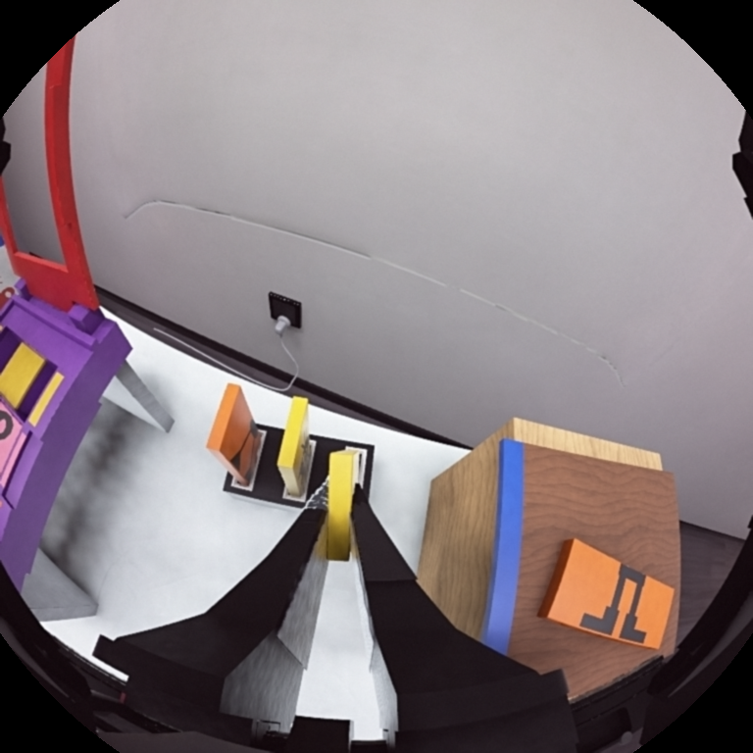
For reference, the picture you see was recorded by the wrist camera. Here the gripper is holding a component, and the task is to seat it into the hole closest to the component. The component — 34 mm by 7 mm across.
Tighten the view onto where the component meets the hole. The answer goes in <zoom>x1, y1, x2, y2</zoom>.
<zoom>200, 340, 460, 600</zoom>
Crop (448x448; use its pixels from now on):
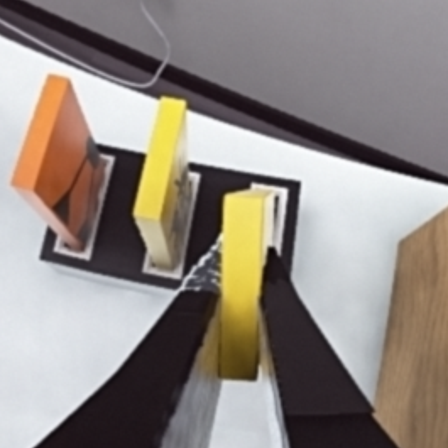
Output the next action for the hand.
Tilt the component's tail end 8 degrees right and 20 degrees up in the image, pivoting on its bottom. Roll it 5 degrees clockwise, as seen from its tail end. Shift the component 2 mm right and 4 mm up in the image. Then guide it straight in.
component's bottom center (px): (262, 238)
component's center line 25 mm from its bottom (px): (258, 246)
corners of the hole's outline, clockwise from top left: (255, 188), (282, 192), (271, 289), (241, 284)
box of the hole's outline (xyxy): [241, 188, 282, 289]
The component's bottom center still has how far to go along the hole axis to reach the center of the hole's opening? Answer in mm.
Hard to tell from nearly end-on: probably 0 to 20 mm. A look from the side would help.
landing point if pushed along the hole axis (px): (257, 247)
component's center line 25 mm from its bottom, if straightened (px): (271, 219)
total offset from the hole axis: 4 mm
